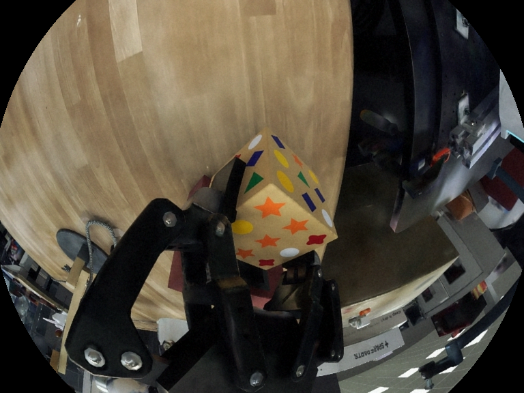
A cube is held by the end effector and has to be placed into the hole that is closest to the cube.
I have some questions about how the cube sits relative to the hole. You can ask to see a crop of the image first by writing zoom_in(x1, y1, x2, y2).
zoom_in(70, 110, 300, 340)
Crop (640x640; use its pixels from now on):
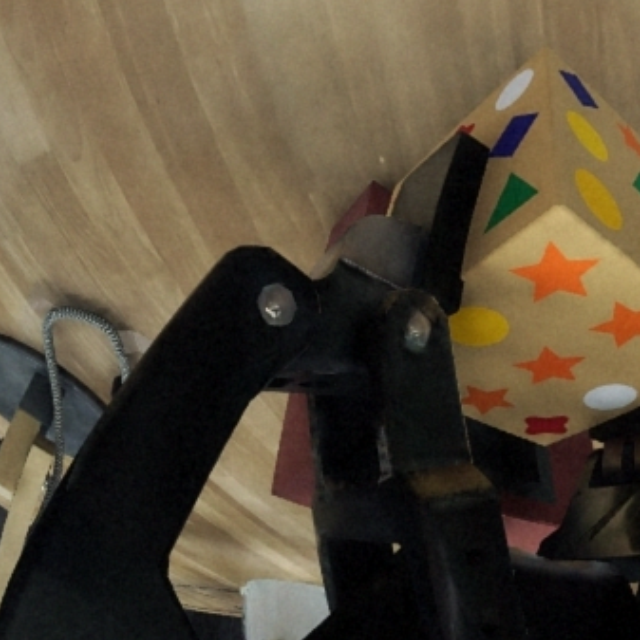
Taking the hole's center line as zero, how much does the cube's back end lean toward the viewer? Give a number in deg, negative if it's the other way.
6
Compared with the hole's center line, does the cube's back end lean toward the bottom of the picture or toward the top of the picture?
Down
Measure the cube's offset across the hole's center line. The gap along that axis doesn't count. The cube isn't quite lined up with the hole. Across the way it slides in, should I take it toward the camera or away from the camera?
away
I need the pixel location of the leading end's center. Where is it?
(464, 315)
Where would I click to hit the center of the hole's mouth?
(460, 374)
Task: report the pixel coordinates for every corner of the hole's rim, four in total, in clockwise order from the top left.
(387, 262), (520, 340), (540, 486), (368, 425)
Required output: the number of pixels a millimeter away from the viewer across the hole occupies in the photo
2.1
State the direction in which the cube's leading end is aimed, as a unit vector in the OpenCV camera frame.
[-0.71, 0.51, 0.48]
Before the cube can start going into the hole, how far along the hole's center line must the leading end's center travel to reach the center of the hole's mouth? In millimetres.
21.1 mm
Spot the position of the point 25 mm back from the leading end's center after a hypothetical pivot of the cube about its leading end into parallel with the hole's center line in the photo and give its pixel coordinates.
(534, 257)
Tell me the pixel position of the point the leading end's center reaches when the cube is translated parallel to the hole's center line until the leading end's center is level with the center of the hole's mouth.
(415, 355)
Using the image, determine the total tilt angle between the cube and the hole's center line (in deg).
8°
